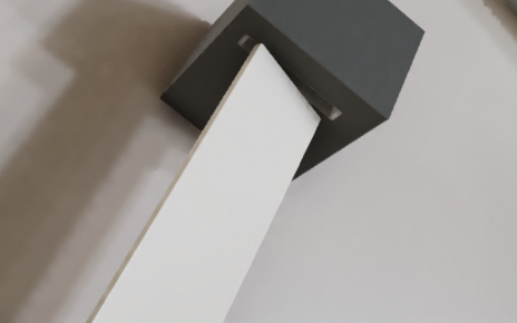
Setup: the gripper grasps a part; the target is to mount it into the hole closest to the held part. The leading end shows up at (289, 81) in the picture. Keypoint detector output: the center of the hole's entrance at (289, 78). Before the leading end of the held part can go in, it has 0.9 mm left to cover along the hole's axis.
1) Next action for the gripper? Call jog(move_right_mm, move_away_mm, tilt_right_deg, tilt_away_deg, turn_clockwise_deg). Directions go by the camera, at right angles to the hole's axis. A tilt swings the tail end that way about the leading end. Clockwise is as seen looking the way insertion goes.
jog(-0.6, -0.7, -1, -2, -19)
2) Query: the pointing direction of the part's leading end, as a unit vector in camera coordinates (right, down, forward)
[0.42, -0.68, 0.61]
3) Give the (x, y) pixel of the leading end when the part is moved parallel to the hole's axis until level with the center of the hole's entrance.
(290, 80)
